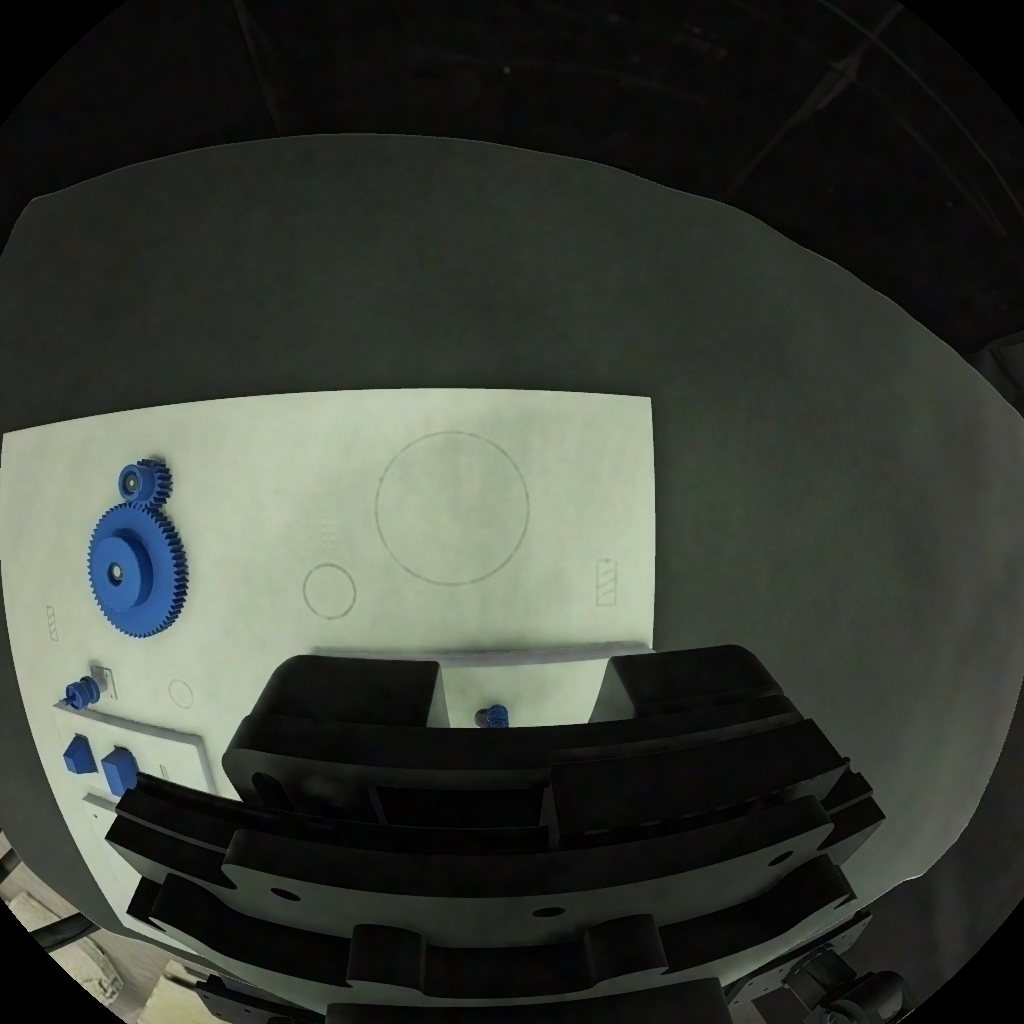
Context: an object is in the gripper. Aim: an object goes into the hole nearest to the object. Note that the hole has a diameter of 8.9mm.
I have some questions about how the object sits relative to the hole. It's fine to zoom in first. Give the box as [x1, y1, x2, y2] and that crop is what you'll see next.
[430, 660, 530, 760]
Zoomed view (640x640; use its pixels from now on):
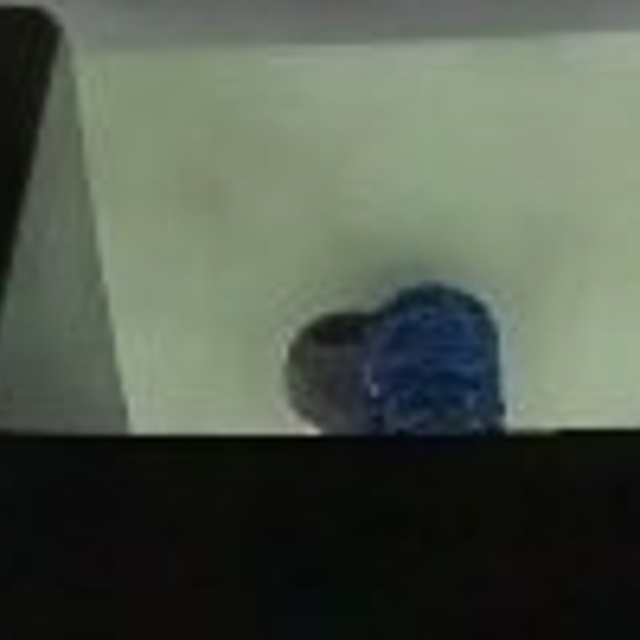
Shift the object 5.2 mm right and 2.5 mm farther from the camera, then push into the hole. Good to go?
Not yet. That move goes the wrong way. Swing the object's tail end 5.5° right and 4.9° closer to the camera, pivoting on its leading end. Shift the object 5.2 mm left and 2.5 mm farther from the camera. Then slide it straight in.
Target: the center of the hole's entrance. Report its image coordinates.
(354, 375)
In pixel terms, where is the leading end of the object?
(430, 335)
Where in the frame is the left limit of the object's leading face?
(363, 345)
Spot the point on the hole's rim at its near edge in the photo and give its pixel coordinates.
(340, 313)
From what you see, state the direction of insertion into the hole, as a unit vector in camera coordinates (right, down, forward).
[-0.13, 0.01, 0.99]
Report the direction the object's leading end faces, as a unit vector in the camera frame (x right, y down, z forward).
[-0.05, -0.09, 0.99]
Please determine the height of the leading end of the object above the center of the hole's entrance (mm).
1.5
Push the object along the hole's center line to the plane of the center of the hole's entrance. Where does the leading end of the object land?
(428, 325)
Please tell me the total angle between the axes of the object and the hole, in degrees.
7.3
